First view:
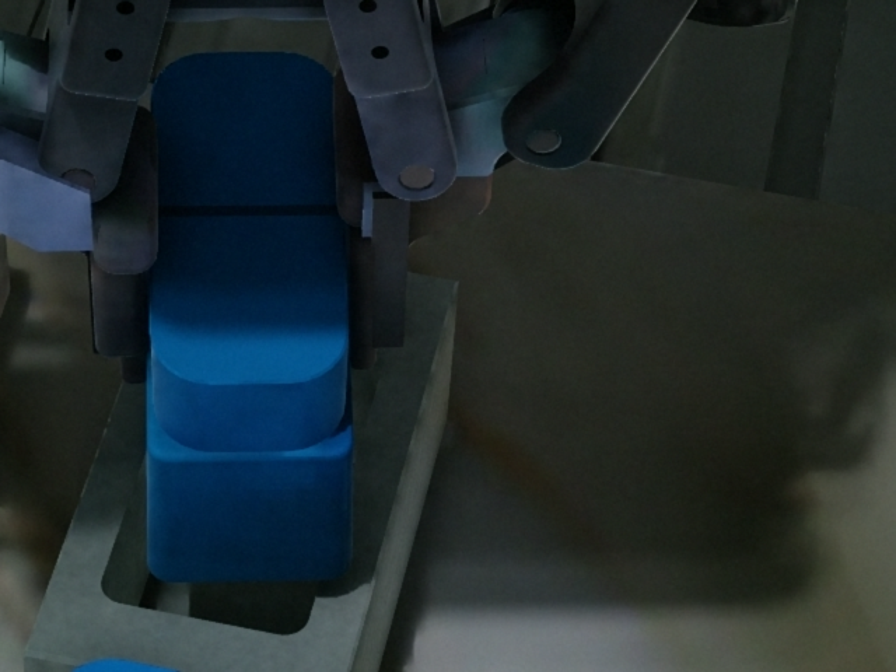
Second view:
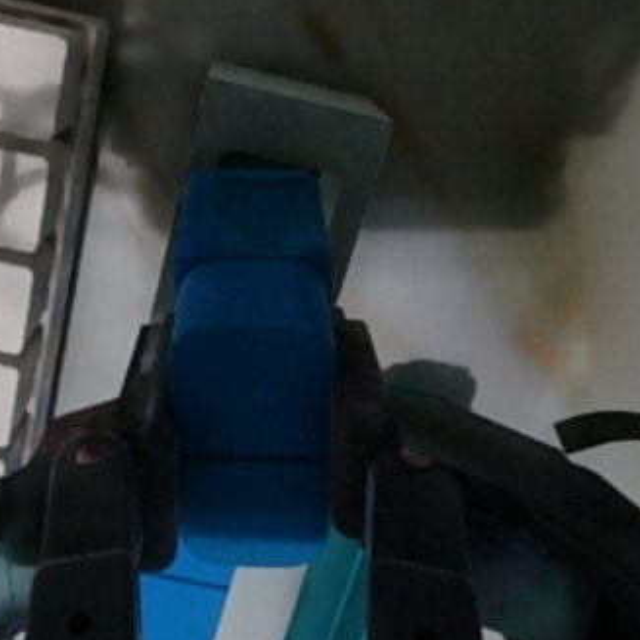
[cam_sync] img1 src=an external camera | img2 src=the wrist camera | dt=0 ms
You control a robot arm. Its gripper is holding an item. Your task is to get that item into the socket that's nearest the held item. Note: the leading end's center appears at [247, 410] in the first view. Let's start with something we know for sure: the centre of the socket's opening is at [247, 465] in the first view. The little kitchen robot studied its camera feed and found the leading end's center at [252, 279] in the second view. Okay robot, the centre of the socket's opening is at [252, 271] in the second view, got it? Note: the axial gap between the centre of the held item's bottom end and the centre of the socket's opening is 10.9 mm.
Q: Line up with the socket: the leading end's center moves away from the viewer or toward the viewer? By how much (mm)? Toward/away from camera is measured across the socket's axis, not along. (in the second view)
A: 3 mm away
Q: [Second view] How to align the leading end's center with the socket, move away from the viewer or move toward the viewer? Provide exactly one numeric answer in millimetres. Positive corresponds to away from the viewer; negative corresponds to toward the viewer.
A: +3
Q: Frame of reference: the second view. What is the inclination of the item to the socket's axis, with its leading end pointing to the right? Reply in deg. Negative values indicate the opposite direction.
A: +1
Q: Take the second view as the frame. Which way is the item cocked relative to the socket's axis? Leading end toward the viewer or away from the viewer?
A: toward
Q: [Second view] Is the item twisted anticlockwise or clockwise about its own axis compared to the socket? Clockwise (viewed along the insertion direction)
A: anticlockwise
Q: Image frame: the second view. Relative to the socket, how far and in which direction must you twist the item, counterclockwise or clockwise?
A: Twist it 15° clockwise.
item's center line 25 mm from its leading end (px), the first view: [247, 326]
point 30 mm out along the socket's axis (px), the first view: [250, 343]
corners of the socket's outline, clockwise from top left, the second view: [221, 146], [344, 176], [281, 385], [168, 358]
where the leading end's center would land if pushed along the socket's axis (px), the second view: [252, 262]
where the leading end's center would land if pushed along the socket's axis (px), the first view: [246, 452]
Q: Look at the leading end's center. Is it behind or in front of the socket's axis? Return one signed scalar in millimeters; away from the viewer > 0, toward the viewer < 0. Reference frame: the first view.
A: +3
